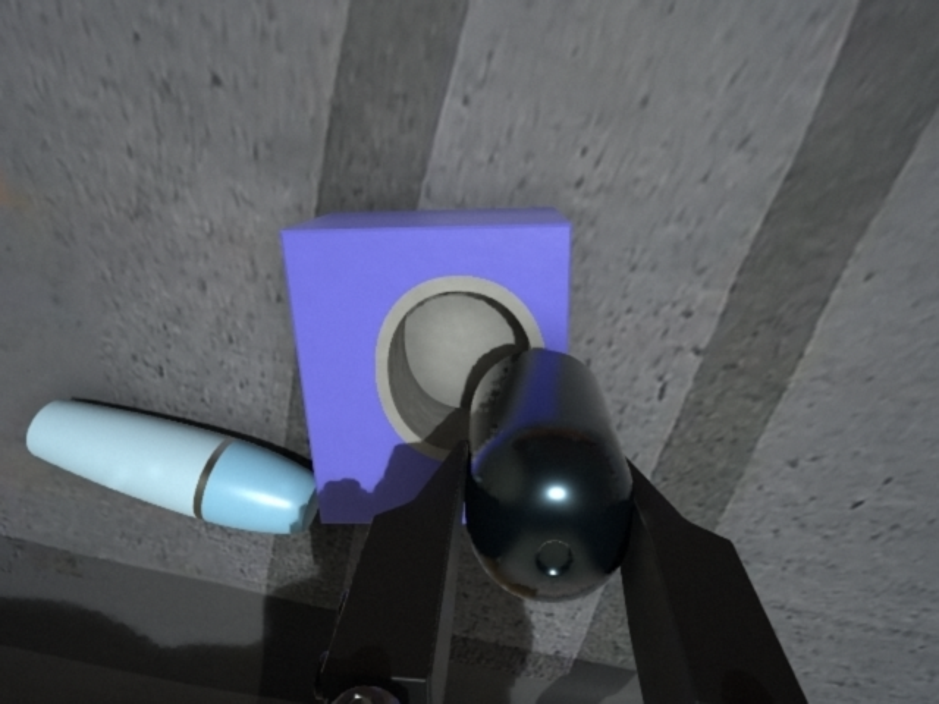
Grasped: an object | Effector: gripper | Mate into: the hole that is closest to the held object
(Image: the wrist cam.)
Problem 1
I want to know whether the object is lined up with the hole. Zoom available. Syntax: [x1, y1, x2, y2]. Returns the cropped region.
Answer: [250, 140, 730, 620]
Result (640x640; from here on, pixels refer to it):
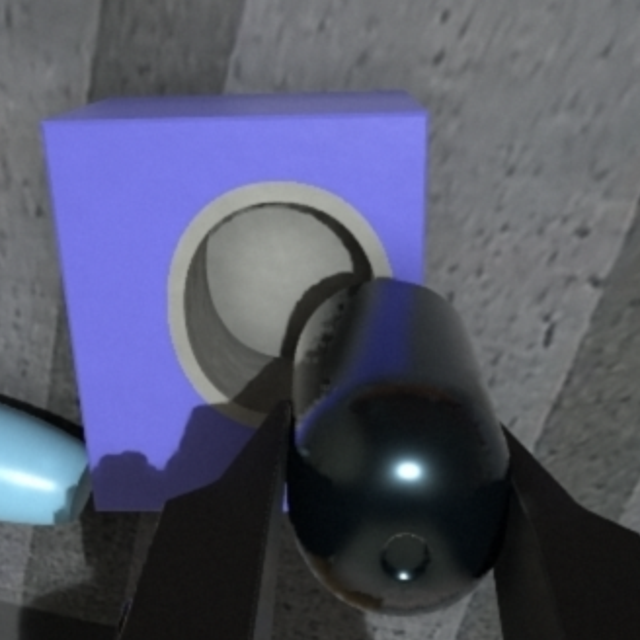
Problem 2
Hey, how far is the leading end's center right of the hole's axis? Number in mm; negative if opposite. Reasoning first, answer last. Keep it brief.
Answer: Leading end at [383, 377], hole at [280, 314]
Gap along the axis ≈ 6.1 mm
Pushed straight in, it lands at [381, 362]
Its miss has a component of 100.5 px right
Scale that way ≈ 5.58 px/mm
Offset = 100.5 / 5.58 = 18.0 mm
Final answer: 18.0
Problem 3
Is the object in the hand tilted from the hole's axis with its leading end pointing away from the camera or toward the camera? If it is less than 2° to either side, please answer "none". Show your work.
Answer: If it were straight, the object would be seen about 27° from end-on
It's seen about 32° from end-on
Its tail end leans 32 - 27 = 5° away from the camera, so its leading end points toward the camera
Final answer: toward
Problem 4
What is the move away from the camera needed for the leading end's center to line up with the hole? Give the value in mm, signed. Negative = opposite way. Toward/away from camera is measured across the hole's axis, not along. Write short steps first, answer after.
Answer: Leading end at [383, 377], hole at [280, 314]
Gap along the axis ≈ 6.1 mm
Pushed straight in, it lands at [381, 362]
Its miss has a component of 47.9 px away from the camera
Scale that way ≈ 5.11 px/mm
Offset = 47.9 / 5.11 = 9.4 mm
Final answer: -9.4
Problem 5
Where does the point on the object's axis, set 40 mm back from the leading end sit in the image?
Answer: [404, 547]
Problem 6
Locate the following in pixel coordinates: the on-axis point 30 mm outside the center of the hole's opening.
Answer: [267, 394]
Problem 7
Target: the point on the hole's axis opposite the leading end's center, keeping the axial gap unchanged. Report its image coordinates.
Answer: [278, 327]
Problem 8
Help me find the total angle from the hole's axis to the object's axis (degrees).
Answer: 5°
